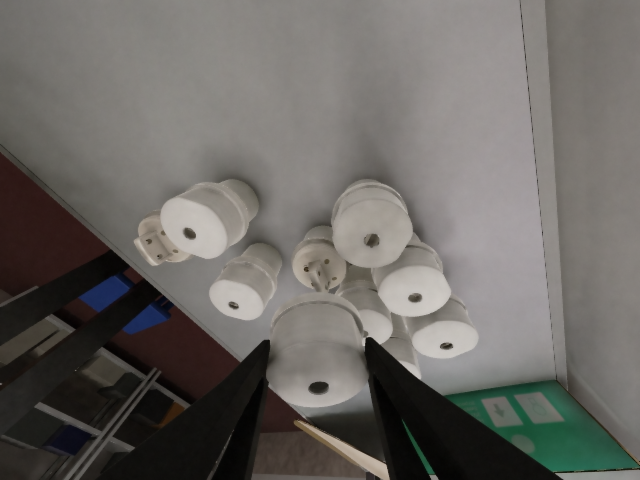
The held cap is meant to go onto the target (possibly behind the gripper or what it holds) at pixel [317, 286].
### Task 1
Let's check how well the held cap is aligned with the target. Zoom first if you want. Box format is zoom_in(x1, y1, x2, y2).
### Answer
zoom_in(210, 250, 410, 450)
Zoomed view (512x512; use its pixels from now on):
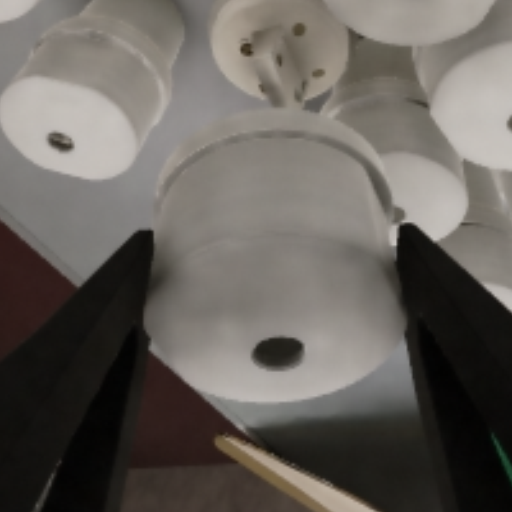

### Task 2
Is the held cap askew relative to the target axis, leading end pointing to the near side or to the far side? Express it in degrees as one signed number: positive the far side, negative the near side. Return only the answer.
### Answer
7

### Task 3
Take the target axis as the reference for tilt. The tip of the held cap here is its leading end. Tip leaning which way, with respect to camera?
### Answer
Away from the camera.

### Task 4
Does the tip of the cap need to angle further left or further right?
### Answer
Further right

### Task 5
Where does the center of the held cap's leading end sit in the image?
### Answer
[273, 199]

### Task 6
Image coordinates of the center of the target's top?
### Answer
[275, 94]

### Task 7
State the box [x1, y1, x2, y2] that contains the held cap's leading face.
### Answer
[156, 106, 386, 277]

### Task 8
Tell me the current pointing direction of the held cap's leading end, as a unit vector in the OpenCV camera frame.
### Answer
[-0.05, -0.41, 0.91]

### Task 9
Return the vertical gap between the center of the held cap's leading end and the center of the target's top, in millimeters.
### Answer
33.0 mm

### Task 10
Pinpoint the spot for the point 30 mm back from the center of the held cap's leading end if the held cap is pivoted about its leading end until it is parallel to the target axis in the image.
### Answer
[246, 354]

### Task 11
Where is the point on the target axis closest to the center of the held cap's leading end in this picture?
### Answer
[254, 197]

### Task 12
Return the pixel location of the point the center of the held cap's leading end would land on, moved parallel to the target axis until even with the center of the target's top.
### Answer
[290, 95]

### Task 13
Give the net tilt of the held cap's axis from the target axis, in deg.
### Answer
12 deg
